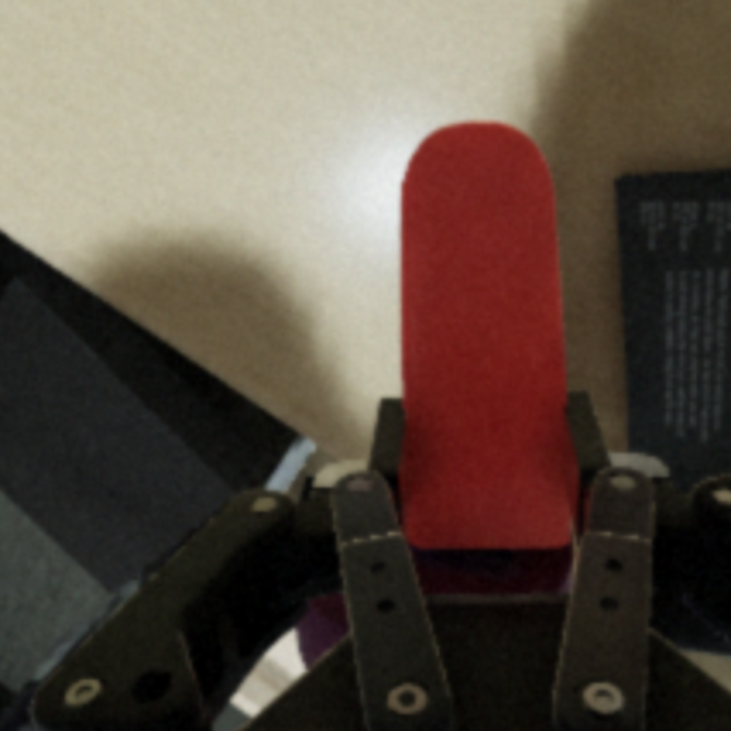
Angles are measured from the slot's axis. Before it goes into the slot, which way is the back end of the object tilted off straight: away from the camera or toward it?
The back end is tilted 6° away from the camera.

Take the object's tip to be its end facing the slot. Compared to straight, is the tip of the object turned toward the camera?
Yes

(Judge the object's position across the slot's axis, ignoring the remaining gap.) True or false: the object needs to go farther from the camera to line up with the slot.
True

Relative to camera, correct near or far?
Far

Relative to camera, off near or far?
Near

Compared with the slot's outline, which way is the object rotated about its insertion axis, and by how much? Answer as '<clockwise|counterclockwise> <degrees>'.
counterclockwise 13

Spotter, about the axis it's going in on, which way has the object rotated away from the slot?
Counterclockwise

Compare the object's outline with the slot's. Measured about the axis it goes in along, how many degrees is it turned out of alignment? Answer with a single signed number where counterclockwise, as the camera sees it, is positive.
+13 degrees

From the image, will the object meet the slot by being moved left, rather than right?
Yes
